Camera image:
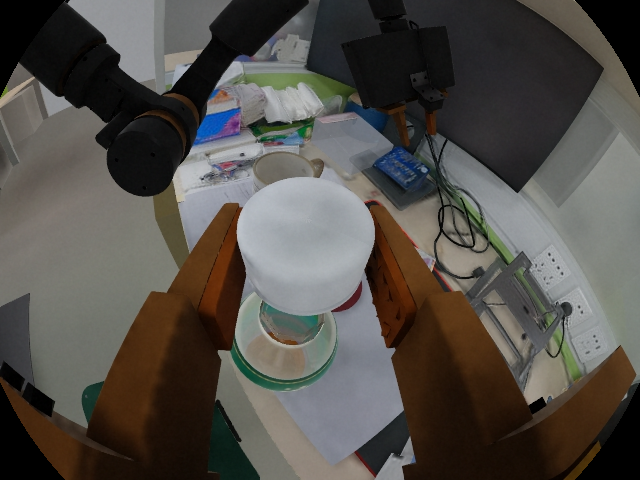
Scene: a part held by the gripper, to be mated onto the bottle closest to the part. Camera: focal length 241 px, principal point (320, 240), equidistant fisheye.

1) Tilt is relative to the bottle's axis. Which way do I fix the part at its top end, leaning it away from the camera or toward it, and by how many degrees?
Away from the camera, 2°
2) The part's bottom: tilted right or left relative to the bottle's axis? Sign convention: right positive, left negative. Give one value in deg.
+8
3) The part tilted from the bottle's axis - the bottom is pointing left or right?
right
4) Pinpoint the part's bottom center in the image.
(304, 260)
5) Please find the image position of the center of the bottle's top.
(294, 305)
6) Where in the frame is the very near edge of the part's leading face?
(285, 313)
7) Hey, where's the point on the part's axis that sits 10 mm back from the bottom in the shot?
(305, 236)
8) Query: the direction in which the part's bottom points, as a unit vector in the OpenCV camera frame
[-0.07, 0.59, 0.80]
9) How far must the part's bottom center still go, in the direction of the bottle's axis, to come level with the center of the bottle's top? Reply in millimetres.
31.6 mm
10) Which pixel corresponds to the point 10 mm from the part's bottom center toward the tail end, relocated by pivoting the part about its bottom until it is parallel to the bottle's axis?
(312, 236)
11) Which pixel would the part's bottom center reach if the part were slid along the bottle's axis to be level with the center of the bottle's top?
(290, 303)
